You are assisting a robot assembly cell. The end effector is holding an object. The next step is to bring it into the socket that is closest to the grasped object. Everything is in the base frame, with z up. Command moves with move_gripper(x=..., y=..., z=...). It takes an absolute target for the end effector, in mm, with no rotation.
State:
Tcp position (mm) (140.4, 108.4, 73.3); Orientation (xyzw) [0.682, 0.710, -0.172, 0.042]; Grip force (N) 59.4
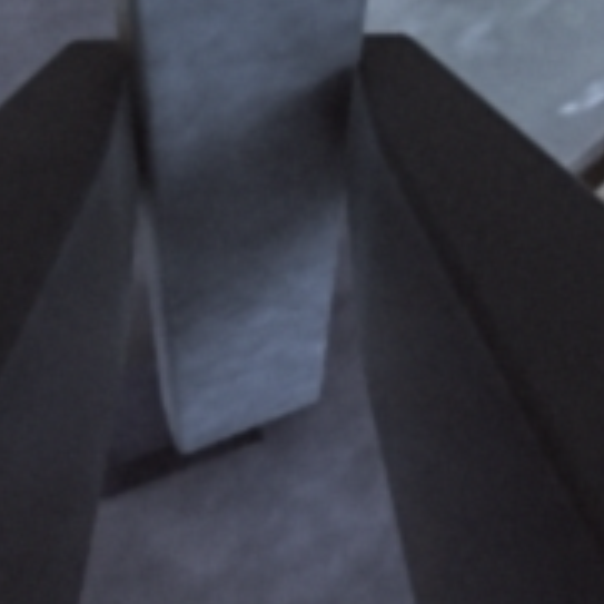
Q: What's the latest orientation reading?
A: [0.682, 0.710, -0.172, 0.042]
